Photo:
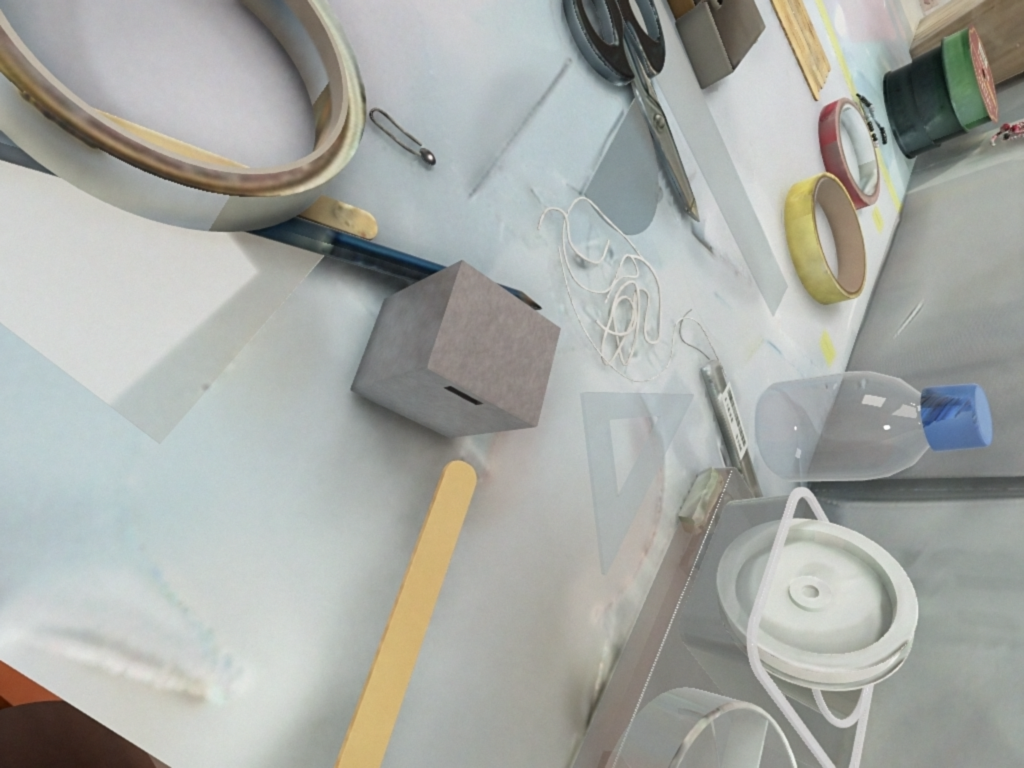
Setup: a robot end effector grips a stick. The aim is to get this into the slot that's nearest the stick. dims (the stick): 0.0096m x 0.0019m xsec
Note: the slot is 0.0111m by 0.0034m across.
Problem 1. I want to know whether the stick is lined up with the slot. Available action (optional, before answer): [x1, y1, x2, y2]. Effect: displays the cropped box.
[290, 310, 590, 610]
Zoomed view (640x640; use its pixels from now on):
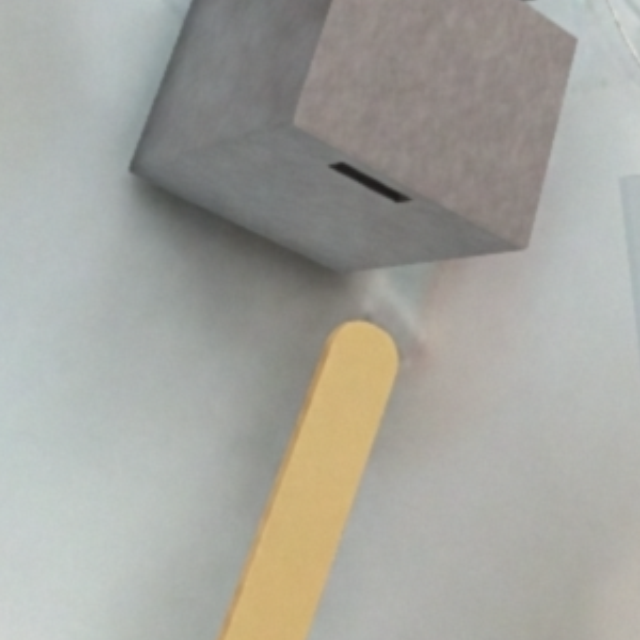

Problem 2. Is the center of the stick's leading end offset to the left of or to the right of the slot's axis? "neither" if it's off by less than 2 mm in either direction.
right

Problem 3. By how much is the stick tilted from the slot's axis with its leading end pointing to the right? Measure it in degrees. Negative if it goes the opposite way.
4

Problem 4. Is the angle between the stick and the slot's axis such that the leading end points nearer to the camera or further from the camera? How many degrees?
further, 1°

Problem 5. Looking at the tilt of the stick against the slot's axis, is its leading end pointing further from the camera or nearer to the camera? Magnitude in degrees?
further, 1°

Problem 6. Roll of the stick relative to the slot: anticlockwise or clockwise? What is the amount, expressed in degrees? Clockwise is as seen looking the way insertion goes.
anticlockwise, 3°

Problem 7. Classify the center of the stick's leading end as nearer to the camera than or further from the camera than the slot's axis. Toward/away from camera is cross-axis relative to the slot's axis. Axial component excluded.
further
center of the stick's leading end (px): (372, 326)
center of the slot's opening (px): (370, 183)
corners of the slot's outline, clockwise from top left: (326, 165), (342, 161), (414, 200), (397, 203)
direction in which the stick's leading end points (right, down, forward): [0.29, -0.87, 0.40]
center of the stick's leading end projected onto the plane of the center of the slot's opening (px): (405, 212)
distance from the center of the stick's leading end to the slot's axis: 8.4 mm
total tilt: 4°
